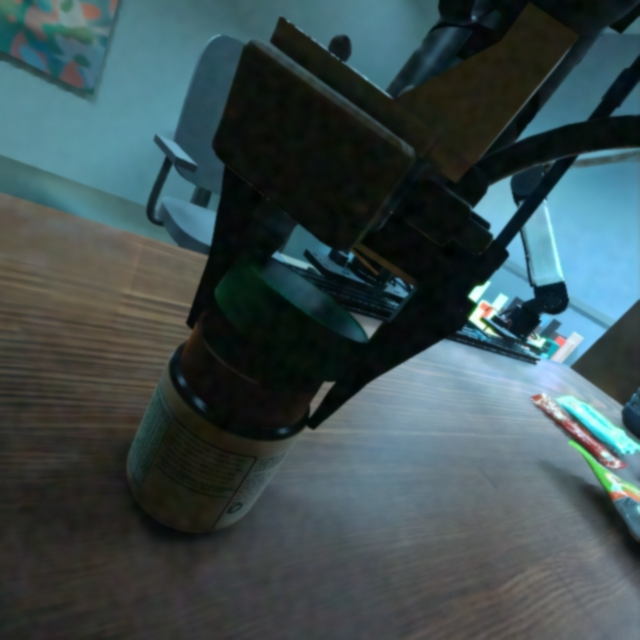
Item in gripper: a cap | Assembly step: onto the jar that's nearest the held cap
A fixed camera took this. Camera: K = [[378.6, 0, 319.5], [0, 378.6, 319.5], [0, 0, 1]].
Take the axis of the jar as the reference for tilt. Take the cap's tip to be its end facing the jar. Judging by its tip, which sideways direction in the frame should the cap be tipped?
Right
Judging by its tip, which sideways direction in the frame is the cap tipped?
Left
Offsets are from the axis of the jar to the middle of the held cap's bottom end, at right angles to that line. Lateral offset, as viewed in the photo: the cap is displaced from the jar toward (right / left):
Right
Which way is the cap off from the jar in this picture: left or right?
right
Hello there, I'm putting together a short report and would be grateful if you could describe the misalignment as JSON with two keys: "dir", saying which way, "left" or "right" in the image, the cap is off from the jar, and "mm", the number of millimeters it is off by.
{"dir": "right", "mm": 3}
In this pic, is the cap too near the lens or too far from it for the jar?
Too far
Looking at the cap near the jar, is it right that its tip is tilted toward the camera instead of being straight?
Yes
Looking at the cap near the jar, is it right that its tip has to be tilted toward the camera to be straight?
No
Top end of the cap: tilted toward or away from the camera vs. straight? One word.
away
